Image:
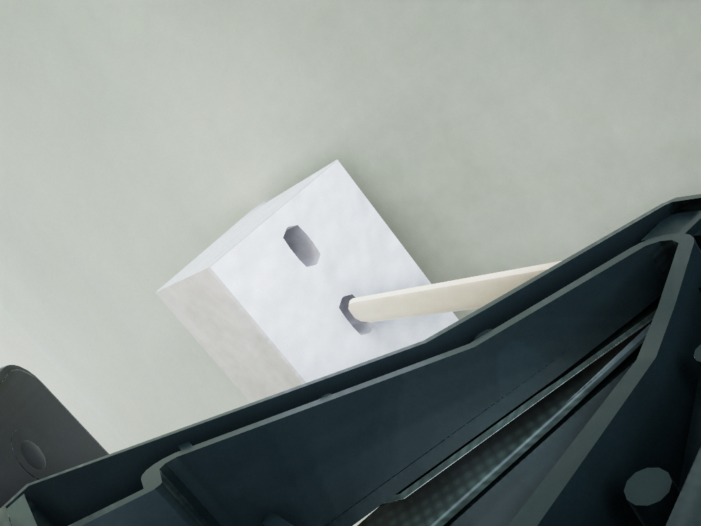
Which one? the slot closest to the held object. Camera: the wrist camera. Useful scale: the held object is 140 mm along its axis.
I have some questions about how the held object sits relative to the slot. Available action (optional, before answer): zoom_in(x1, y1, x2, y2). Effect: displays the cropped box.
zoom_in(280, 240, 450, 410)
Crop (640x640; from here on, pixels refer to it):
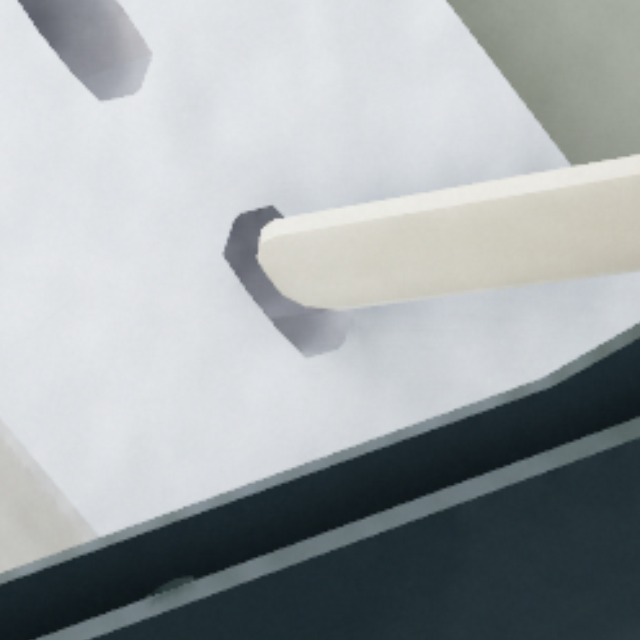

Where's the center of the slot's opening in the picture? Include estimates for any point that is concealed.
(289, 281)

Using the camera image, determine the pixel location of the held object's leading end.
(271, 270)

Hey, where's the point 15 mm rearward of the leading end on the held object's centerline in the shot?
(468, 239)

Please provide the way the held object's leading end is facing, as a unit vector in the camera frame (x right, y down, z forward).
[-0.61, 0.15, 0.77]

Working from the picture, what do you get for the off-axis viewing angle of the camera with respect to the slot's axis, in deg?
27.9

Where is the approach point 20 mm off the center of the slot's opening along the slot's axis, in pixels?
(493, 252)

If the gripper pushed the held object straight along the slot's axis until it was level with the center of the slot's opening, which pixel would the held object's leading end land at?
(256, 273)

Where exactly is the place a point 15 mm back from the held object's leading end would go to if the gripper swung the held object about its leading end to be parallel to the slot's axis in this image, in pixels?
(419, 248)

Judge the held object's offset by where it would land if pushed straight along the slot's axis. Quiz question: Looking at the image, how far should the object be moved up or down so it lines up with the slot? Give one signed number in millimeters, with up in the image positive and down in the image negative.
-1 mm

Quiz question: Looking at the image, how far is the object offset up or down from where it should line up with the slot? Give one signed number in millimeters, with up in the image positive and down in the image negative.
+1 mm

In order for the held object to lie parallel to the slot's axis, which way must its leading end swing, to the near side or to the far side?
Far side

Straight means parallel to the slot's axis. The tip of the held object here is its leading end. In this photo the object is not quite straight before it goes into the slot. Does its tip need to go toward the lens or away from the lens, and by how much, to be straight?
Away from the lens, 11.0°

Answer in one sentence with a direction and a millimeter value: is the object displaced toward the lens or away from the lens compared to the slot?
It is displaced 2 mm toward the lens.

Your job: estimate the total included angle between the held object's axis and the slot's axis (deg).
11.0
